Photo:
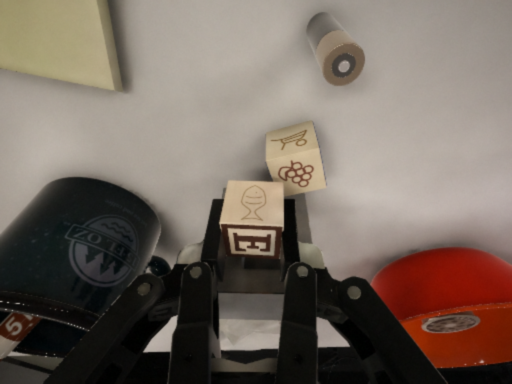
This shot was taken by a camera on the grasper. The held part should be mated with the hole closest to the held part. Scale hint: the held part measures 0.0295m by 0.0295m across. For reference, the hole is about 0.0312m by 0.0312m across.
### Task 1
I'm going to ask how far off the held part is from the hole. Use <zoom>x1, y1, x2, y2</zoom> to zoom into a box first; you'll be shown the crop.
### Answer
<zoom>150, 150, 310, 310</zoom>
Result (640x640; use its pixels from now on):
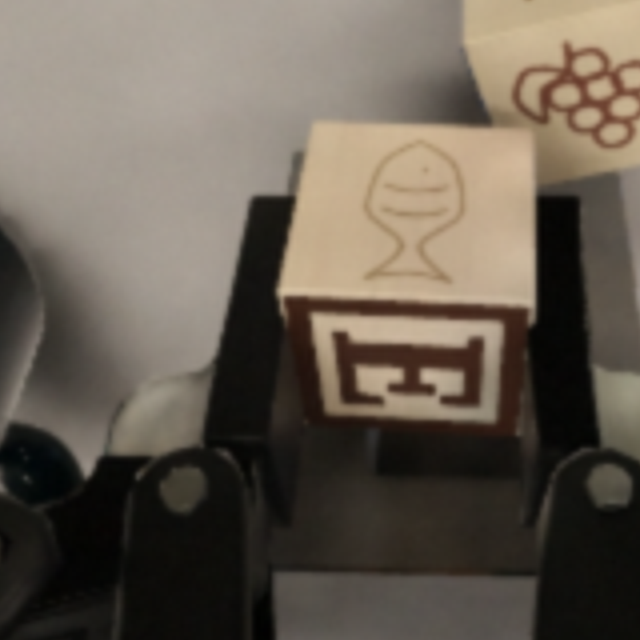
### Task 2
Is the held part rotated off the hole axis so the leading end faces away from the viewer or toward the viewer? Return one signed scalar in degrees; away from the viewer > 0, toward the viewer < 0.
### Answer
1
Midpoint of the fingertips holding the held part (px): (416, 238)
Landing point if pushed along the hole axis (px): (420, 386)
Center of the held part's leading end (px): (418, 342)
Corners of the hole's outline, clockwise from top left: (377, 300), (570, 303), (585, 480), (363, 476)
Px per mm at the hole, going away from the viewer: 5.6
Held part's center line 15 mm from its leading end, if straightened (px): (415, 274)
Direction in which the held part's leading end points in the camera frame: [0.01, 0.70, 0.71]
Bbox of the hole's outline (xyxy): [363, 300, 585, 480]
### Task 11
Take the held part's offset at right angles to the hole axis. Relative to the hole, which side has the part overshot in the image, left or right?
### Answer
Left
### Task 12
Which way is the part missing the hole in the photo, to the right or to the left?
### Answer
It's missing it to the left.
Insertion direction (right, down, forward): [0.02, 0.72, 0.70]
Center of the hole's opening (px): (473, 383)
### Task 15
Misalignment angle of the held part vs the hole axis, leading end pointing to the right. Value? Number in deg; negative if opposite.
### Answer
-1
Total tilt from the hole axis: 1 deg
